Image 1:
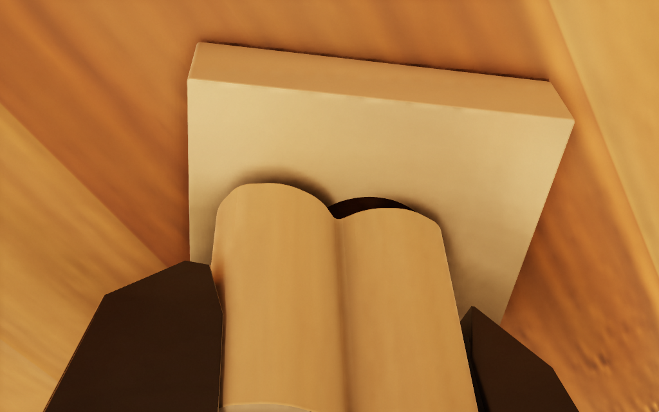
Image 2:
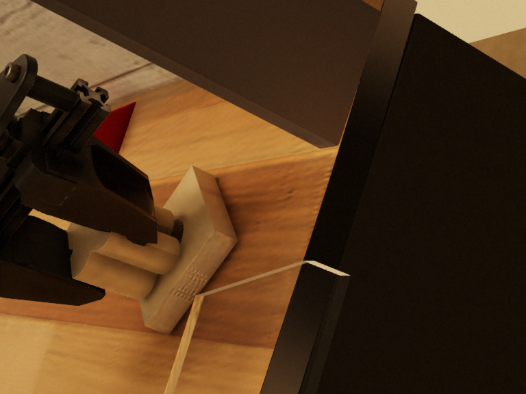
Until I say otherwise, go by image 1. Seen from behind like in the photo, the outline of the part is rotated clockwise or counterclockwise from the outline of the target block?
clockwise

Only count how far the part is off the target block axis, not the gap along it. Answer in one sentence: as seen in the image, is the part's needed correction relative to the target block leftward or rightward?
Its needed correction is rightward.

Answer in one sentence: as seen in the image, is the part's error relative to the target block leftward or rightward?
Its error is leftward.

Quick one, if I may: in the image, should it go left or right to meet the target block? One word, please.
right

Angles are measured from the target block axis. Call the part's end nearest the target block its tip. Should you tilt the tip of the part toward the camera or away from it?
away
